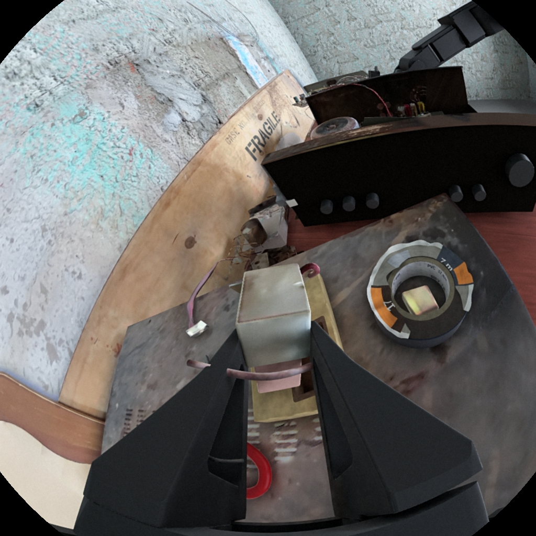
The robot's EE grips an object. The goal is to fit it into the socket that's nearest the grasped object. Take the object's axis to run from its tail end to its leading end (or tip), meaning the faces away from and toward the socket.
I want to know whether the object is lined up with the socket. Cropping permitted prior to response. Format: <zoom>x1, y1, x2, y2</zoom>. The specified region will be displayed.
<zoom>140, 250, 380, 490</zoom>
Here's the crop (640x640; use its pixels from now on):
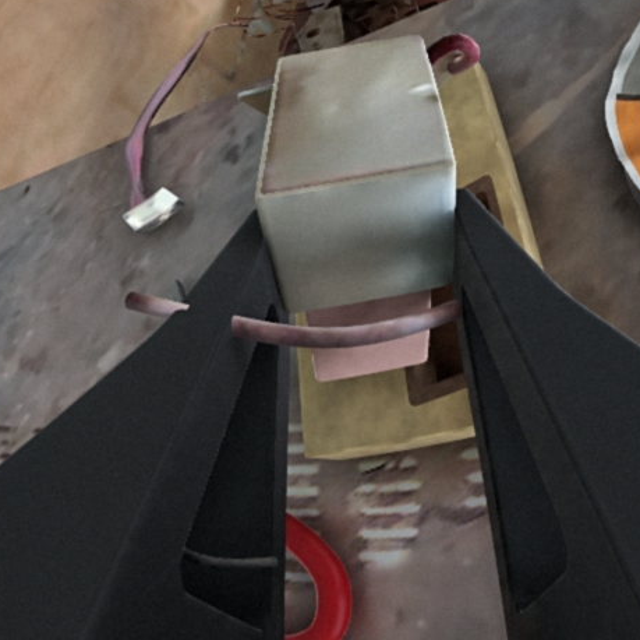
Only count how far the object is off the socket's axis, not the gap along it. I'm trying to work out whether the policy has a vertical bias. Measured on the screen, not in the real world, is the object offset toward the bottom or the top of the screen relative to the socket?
Bottom
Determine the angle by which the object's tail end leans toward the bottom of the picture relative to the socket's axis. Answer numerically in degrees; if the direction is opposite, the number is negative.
-21.4
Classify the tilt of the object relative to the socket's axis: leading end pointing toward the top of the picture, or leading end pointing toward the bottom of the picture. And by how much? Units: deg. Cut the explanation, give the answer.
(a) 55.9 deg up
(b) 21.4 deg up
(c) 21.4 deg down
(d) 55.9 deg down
c
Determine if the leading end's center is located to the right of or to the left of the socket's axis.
Left
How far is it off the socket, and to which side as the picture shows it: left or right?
15.0 mm to the left
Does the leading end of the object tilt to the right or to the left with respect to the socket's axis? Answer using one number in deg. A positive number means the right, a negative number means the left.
-21.0
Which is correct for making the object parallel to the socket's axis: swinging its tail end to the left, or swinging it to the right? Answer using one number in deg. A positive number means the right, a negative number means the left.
-21.0
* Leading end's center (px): (369, 302)
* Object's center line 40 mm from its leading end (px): (347, 150)
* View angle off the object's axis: 38.5 deg
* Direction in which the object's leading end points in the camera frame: [0.12, 0.88, 0.47]
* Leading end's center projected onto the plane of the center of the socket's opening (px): (390, 313)
